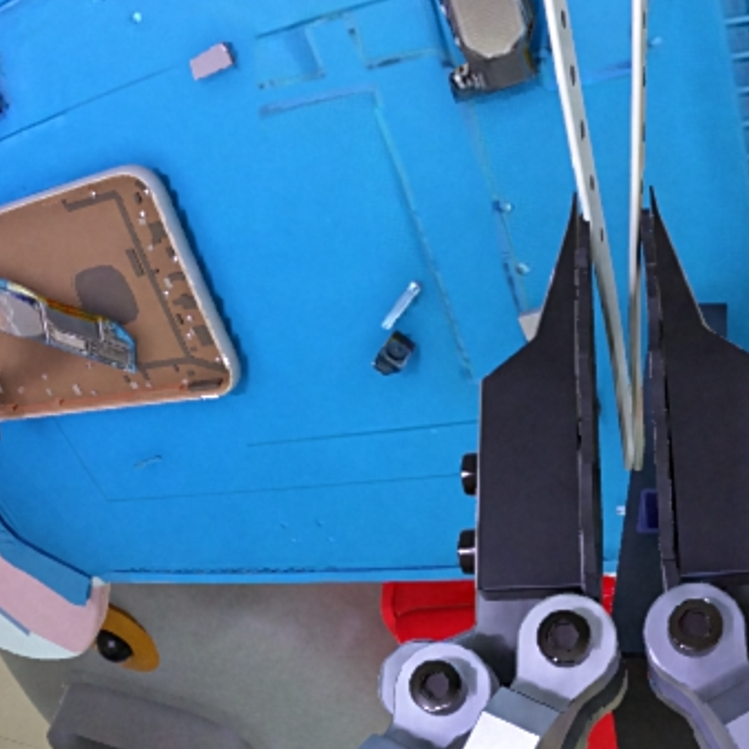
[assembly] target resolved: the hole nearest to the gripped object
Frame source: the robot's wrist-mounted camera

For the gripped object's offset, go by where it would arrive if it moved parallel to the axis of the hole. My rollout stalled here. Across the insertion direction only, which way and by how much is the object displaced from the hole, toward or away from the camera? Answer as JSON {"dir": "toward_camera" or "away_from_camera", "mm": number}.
{"dir": "away_from_camera", "mm": 1.5}
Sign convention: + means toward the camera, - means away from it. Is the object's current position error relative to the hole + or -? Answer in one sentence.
The error is -.
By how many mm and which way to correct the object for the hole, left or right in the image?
3.6 mm right
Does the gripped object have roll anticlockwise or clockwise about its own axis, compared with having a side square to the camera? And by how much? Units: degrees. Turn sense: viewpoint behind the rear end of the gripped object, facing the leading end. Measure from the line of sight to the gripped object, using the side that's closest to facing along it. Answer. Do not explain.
7.0° clockwise
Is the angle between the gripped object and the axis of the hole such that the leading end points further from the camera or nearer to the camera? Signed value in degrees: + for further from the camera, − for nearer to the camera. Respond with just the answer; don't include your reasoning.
-1.0
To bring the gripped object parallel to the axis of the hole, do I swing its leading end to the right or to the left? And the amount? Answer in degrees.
0.0°
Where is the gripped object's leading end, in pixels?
(634, 456)
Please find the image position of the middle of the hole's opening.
(658, 510)
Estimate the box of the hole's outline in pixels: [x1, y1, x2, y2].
[640, 492, 675, 529]
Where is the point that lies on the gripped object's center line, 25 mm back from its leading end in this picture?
(625, 332)
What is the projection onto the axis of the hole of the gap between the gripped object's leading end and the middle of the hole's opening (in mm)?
11.7
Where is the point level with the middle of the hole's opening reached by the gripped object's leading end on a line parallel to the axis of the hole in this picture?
(638, 506)
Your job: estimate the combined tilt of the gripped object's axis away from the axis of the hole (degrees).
1.0
